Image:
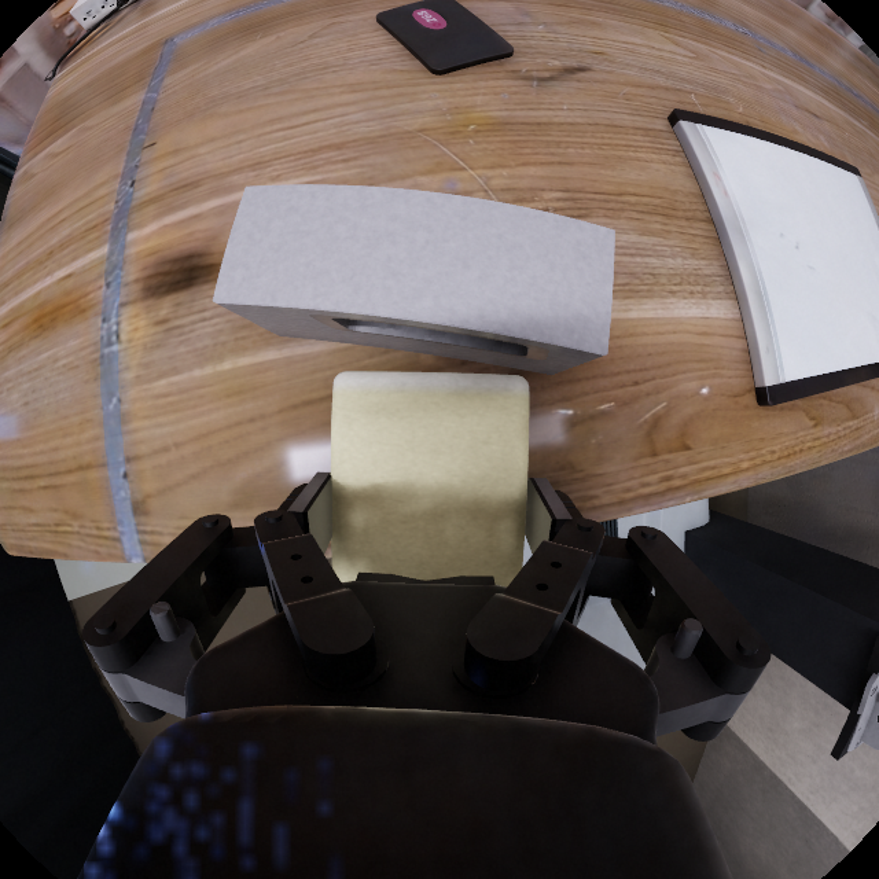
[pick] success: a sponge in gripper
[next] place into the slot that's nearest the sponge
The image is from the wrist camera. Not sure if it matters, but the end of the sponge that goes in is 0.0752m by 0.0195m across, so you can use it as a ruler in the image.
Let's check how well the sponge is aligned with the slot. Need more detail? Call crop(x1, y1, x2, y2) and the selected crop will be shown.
crop(330, 270, 710, 650)
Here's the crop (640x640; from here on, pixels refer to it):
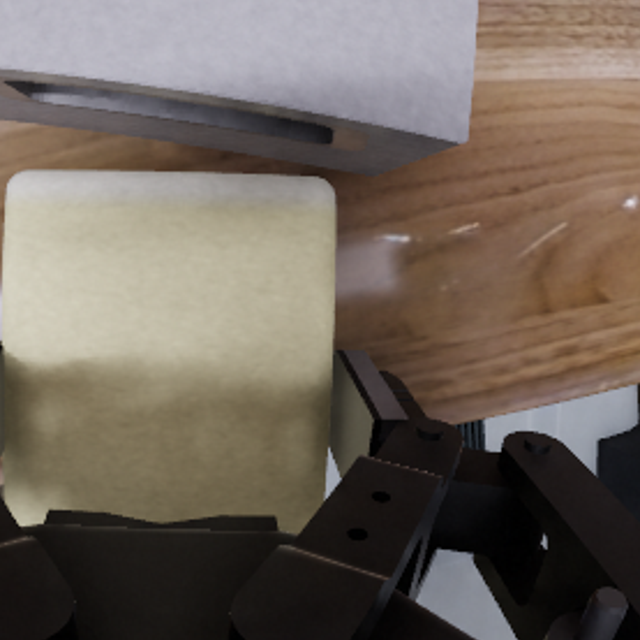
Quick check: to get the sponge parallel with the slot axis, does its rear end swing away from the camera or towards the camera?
away
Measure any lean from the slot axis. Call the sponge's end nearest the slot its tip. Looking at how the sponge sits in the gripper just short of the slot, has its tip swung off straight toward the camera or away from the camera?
Its tip has swung 4° away from the camera.
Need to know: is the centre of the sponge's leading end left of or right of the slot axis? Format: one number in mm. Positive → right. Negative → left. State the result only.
+3.1
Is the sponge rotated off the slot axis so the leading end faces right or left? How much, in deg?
left, 7°
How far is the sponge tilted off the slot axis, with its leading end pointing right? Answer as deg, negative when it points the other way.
-7
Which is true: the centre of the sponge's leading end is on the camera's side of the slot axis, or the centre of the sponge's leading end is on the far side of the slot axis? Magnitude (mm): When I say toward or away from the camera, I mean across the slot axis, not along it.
Unclear from this view: somewhere between 6.0 mm to the camera's side and 5.0 mm to the far side. A closer look or another angle would help.
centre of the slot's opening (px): (173, 110)
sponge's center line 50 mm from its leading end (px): (172, 398)
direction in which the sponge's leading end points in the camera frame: [0.02, -1.00, 0.02]
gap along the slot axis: 14.7 mm
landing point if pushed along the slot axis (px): (187, 112)
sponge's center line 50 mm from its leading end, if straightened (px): (144, 393)
